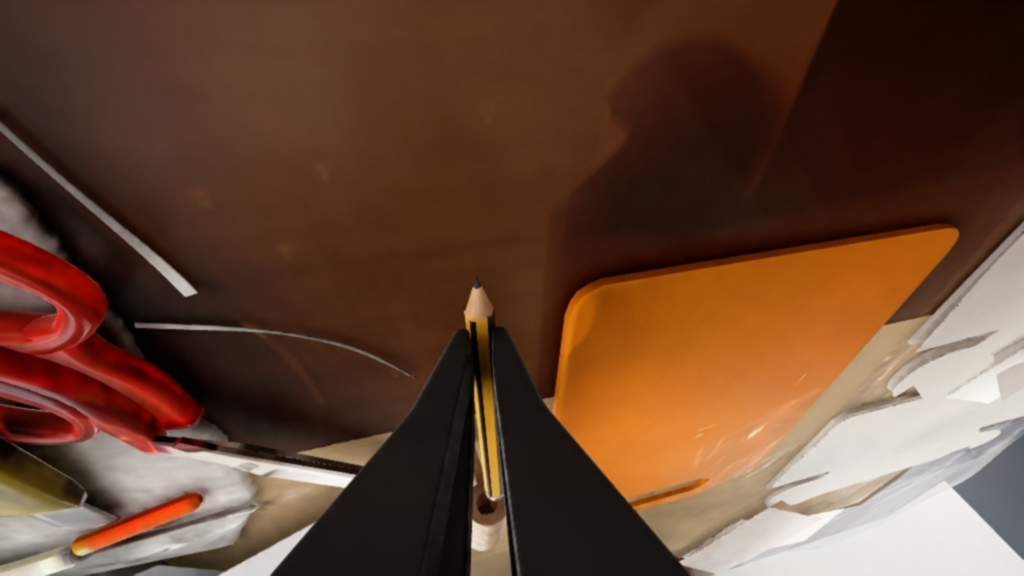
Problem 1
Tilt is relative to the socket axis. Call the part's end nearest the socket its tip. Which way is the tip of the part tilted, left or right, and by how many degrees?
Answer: Right, 8 degrees

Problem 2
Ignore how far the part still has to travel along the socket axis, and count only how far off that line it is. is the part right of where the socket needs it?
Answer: yes

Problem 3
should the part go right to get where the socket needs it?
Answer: no
